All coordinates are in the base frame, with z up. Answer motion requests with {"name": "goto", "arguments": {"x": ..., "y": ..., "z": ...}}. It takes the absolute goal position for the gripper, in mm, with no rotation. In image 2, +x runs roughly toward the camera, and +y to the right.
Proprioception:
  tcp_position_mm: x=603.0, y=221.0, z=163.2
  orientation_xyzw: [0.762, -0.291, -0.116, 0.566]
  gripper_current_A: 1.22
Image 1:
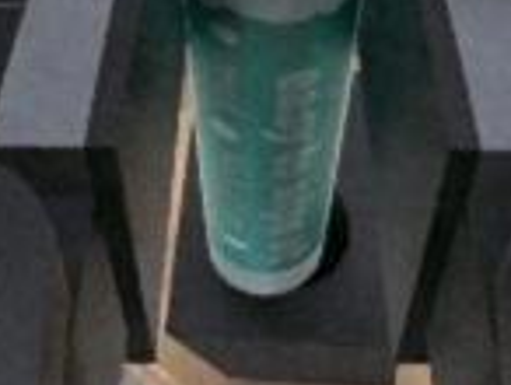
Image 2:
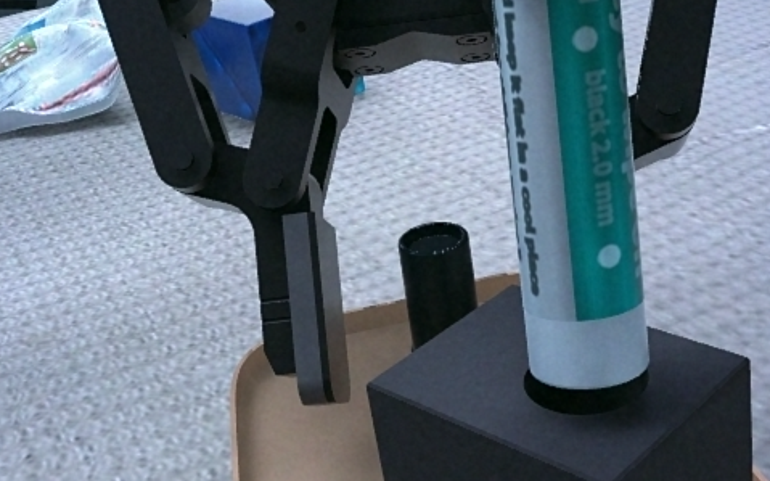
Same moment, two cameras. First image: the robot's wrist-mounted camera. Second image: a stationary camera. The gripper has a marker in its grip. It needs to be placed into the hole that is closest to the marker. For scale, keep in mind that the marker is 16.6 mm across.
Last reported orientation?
[0.762, -0.291, -0.116, 0.566]
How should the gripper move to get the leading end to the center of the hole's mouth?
{"name": "goto", "arguments": {"x": 598.6, "y": 220.5, "z": 158.3}}
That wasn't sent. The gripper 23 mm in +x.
{"name": "goto", "arguments": {"x": 626.0, "y": 221.0, "z": 163.2}}
